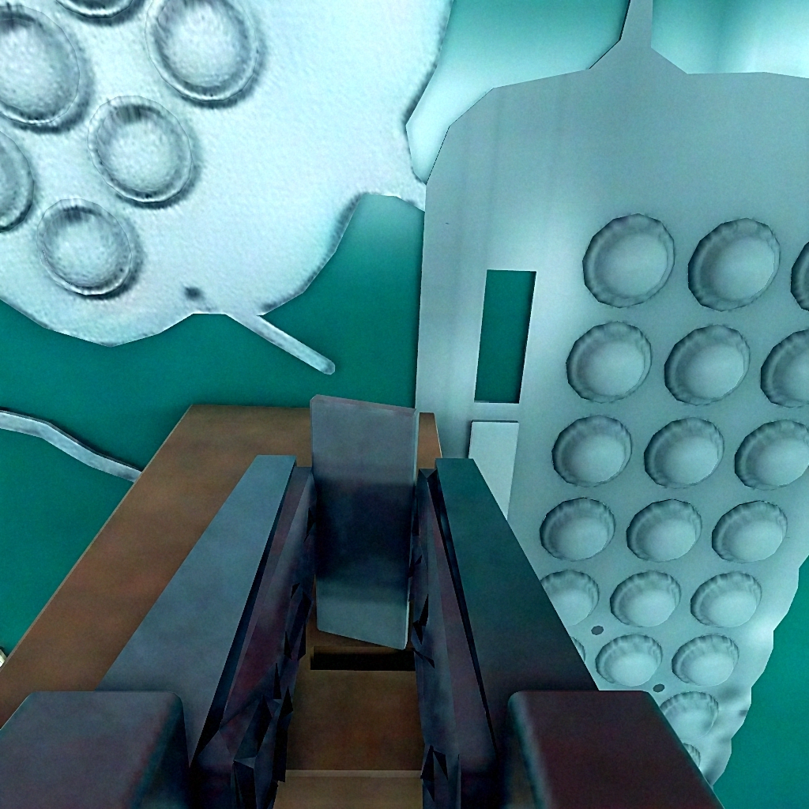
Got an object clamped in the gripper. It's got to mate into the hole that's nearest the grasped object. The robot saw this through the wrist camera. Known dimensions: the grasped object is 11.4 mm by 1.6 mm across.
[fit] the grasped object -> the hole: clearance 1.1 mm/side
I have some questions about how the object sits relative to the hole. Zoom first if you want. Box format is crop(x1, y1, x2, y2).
crop(140, 290, 560, 710)
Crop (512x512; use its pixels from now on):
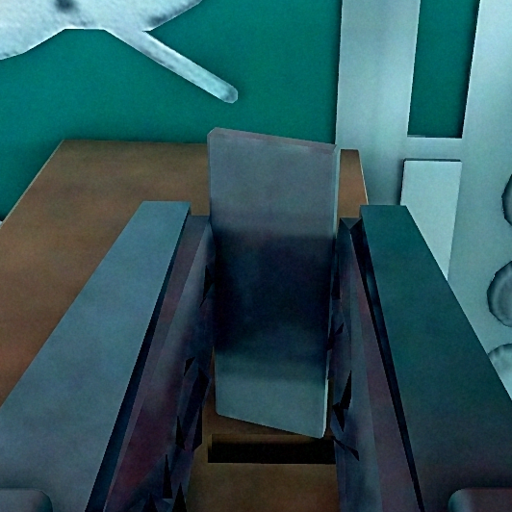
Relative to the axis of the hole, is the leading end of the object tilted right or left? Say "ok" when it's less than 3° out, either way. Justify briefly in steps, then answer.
Leading end at (270, 422)
30 mm back along its center line: (272, 159)
If it were straight, that would be at (277, 158)
The difference has a component of 4.3 px left
At about 11.75 px/mm, that's 4.3 / 11.75 = 0.4 mm
Its tail end leans asin(0.4 / 30) = 1° that way, so its leading end points right
Final answer: ok
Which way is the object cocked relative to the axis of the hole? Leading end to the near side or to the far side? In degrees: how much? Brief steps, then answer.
If it were straight, the object would be seen about 44° from end-on
It's seen about 44° from end-on
Its tail end leans 44 - 44 = 0°
Final answer: 0°
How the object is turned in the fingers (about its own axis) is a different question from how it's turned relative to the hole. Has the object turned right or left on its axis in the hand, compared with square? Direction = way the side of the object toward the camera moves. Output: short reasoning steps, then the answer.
Across its leading end, its midline runs from (218, 409) to (324, 434)
Square in the fingers, that would run from (214, 421) to (325, 422)
So it's rolled about 17° left
Final answer: left
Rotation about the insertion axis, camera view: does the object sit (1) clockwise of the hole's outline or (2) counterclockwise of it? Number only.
1
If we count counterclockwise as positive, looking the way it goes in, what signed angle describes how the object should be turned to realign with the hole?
16°
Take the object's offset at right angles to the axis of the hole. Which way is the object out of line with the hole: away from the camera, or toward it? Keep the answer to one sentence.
It is out of line away from the camera.
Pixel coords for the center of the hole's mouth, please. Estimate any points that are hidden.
(272, 448)
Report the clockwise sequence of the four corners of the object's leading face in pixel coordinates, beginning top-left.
(221, 404), (326, 428), (322, 441), (215, 415)
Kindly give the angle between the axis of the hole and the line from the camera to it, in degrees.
43°
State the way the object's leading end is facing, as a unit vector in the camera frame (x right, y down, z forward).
[-0.04, 0.91, 0.42]
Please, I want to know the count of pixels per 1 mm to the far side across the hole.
7.8
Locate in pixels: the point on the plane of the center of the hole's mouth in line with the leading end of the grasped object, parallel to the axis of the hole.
(269, 441)
